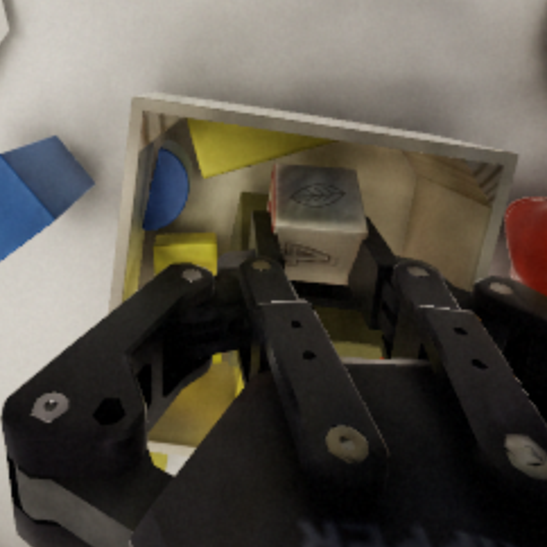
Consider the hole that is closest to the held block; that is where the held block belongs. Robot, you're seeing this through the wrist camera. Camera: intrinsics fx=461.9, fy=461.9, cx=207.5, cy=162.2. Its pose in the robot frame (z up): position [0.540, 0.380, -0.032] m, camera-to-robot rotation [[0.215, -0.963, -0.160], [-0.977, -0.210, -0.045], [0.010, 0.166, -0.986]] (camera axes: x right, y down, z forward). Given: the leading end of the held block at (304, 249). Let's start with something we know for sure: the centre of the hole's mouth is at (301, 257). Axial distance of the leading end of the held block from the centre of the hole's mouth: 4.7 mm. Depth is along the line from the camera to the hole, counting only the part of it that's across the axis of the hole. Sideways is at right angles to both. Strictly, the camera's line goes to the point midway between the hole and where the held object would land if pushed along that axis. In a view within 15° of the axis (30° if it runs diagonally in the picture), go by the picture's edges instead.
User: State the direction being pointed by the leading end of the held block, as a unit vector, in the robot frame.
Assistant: [-0.83, -0.18, -0.53]

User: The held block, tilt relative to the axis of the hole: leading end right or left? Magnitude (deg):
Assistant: Right, 5°

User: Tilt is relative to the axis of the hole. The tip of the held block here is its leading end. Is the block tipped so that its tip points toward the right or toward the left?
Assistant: Its tip points toward the right.

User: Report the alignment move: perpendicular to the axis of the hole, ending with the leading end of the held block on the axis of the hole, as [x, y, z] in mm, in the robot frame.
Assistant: [-0.3, -0.3, 0.5]

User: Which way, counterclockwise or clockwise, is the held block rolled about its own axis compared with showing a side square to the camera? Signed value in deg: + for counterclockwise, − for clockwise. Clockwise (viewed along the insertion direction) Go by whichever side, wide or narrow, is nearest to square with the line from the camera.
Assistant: +13

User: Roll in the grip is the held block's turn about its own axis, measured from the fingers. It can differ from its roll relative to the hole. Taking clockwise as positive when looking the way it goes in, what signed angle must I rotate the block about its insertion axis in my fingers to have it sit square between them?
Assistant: -3°

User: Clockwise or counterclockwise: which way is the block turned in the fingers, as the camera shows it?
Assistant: clockwise
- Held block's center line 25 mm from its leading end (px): (315, 203)
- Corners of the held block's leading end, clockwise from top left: (265, 216), (339, 222), (348, 286), (264, 279)
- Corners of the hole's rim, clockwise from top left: (259, 220), (337, 229), (350, 301), (261, 291)
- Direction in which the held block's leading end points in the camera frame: [-0.01, 0.75, 0.67]
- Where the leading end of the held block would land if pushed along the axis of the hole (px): (301, 256)
